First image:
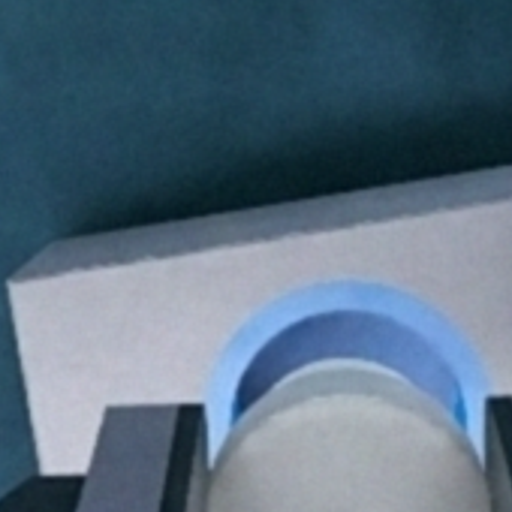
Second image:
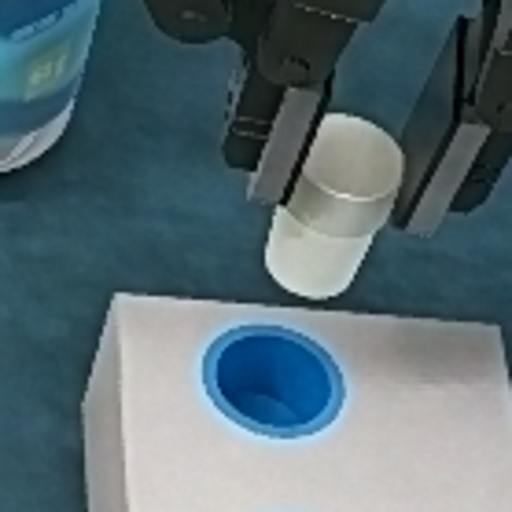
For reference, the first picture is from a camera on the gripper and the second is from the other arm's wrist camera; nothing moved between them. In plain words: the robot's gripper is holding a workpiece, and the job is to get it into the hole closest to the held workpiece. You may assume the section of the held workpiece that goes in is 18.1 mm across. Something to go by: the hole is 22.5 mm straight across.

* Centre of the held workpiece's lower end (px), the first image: (344, 456)
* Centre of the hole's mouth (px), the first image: (348, 427)
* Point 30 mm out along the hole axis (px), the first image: (351, 497)
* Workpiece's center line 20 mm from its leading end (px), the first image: (347, 510)
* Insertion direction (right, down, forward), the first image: [0.02, -0.06, 1.00]
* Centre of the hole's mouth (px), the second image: (273, 380)
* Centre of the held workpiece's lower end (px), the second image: (308, 266)
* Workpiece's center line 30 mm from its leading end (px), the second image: (349, 154)
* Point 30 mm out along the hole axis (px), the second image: (310, 278)
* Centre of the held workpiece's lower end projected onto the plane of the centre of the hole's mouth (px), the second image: (271, 366)
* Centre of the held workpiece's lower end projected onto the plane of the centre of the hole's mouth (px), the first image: (342, 393)

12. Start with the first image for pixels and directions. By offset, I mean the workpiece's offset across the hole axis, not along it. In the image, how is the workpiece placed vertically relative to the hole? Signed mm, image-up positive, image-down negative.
+3.3 mm

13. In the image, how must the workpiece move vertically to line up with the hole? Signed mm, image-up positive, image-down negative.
-3.3 mm

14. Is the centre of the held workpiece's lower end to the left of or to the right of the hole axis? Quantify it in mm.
Left, 0.6 mm

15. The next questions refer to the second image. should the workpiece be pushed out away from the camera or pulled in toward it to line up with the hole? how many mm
pulled in toward the camera, 3.1 mm

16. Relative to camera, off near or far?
Far
